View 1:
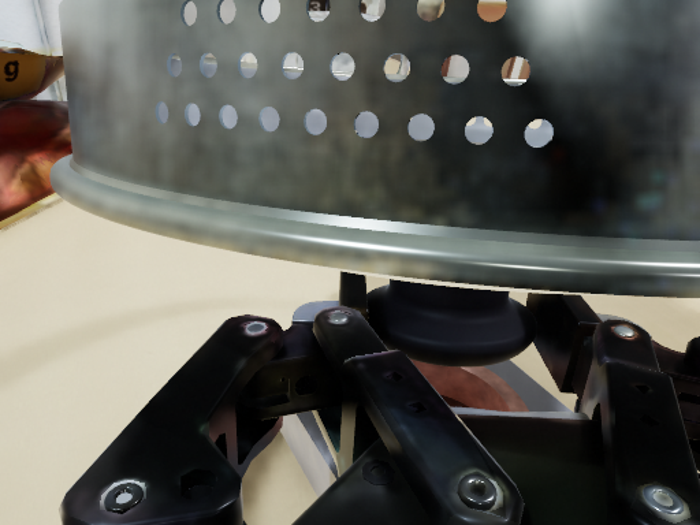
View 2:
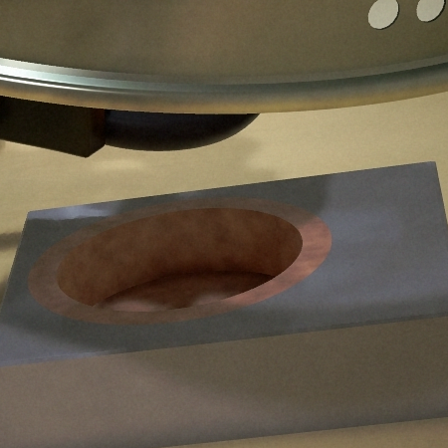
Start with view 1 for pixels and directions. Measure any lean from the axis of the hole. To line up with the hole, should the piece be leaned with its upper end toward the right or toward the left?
Its upper end should be leaned toward the right.
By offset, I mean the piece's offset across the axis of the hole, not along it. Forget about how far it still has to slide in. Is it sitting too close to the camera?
Yes
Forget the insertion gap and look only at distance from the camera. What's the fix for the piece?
Move it away from the camera.
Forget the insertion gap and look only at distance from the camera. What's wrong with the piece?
Too close to the camera.
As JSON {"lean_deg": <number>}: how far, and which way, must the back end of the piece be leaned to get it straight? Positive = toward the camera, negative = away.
{"lean_deg": 14}
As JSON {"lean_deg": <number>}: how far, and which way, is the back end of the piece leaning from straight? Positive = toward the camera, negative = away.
{"lean_deg": -14}
